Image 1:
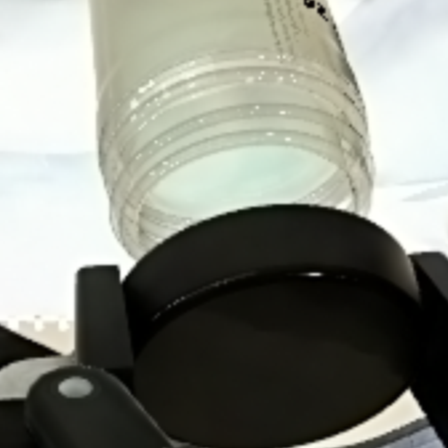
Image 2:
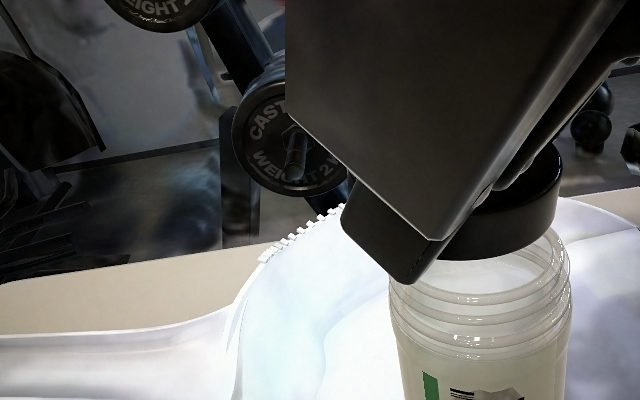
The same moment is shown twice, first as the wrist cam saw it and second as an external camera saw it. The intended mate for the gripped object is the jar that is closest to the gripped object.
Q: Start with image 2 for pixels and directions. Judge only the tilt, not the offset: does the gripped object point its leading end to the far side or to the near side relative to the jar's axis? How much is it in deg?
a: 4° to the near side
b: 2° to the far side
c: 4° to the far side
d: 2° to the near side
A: b
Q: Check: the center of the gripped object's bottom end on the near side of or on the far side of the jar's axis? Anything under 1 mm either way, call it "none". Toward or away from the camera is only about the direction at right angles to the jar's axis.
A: far side
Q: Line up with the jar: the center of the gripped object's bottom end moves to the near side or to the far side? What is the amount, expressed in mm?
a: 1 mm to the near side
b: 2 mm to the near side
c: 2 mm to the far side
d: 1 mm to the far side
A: b
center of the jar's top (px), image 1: [248, 222]
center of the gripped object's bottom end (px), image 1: [264, 309]
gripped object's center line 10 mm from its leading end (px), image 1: [273, 358]
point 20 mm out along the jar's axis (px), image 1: [266, 324]
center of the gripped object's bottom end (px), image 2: [447, 197]
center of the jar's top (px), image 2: [473, 244]
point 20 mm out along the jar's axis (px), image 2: [471, 176]
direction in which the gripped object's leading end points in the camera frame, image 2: [0.09, 0.84, 0.54]
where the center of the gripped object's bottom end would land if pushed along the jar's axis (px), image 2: [450, 240]
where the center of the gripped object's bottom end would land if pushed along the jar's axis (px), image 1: [253, 243]
